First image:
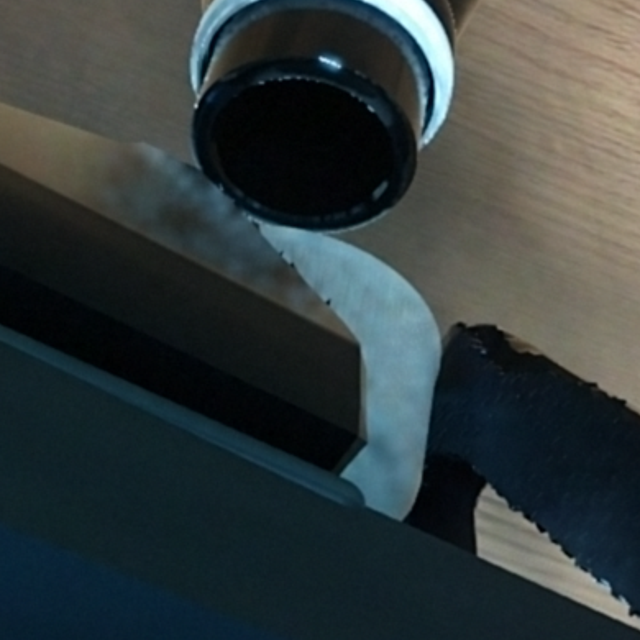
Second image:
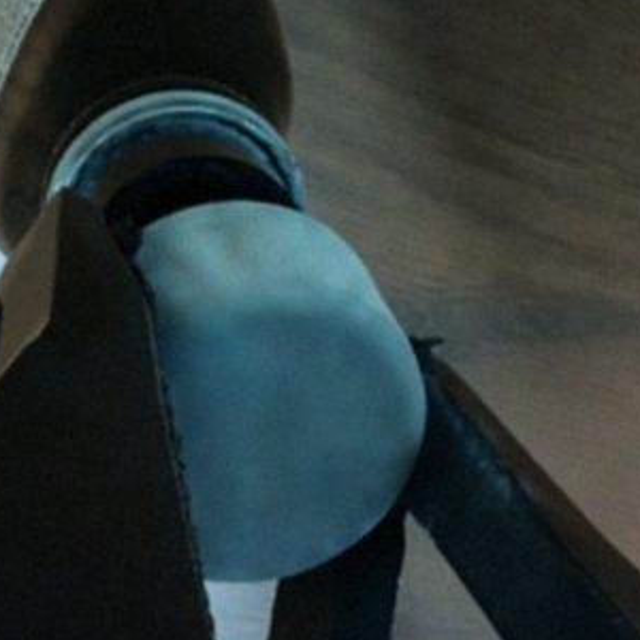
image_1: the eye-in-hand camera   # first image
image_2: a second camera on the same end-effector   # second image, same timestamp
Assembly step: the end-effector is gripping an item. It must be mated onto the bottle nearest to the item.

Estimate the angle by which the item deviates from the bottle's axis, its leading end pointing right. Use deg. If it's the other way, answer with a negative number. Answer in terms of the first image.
1
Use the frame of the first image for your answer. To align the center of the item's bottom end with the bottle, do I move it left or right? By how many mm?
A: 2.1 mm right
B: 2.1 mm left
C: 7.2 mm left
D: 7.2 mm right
B
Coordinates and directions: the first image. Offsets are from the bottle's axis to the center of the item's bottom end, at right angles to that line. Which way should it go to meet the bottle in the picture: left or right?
Left
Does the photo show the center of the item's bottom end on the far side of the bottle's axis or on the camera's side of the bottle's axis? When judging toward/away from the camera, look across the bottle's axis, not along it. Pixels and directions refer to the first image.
far side
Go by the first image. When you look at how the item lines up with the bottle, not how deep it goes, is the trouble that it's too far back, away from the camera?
Yes
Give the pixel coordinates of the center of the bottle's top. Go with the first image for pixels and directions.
[300, 154]
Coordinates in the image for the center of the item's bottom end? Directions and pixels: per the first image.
[281, 337]
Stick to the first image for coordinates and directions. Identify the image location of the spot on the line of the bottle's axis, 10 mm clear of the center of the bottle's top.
[285, 221]
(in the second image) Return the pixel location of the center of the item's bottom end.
[224, 351]
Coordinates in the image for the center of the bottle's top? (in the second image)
[197, 266]
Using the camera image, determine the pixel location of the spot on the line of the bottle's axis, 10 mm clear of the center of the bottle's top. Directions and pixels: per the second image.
[215, 308]
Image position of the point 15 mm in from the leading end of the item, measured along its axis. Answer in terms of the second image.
[261, 437]
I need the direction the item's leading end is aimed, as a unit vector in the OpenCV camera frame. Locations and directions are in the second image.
[-0.23, -0.35, 0.91]
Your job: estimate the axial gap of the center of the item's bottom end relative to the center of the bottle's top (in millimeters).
23.2 mm
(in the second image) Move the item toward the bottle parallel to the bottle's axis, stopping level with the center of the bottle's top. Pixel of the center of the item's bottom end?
[180, 247]
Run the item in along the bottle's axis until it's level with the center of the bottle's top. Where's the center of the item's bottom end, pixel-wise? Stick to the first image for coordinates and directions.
[317, 172]
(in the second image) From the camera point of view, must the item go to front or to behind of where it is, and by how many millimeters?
To behind, 2.7 mm
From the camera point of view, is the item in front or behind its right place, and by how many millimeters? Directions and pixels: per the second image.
In front, 2.7 mm
